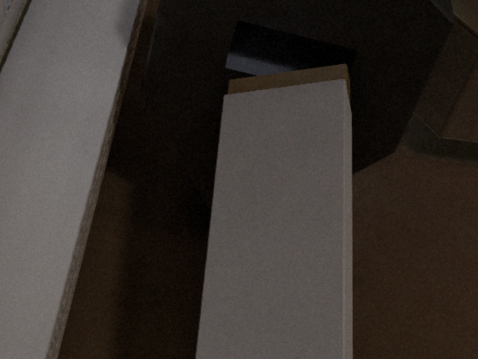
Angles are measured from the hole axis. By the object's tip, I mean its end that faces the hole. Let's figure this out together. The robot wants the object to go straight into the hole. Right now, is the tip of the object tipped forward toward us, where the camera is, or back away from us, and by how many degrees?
Forward toward us, 9.9 degrees.
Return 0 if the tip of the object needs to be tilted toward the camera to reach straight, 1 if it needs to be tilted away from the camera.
1
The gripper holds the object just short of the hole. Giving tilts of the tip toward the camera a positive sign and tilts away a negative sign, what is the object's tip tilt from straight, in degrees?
+9.9°
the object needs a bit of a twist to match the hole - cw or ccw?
cw
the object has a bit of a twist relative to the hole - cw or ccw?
ccw
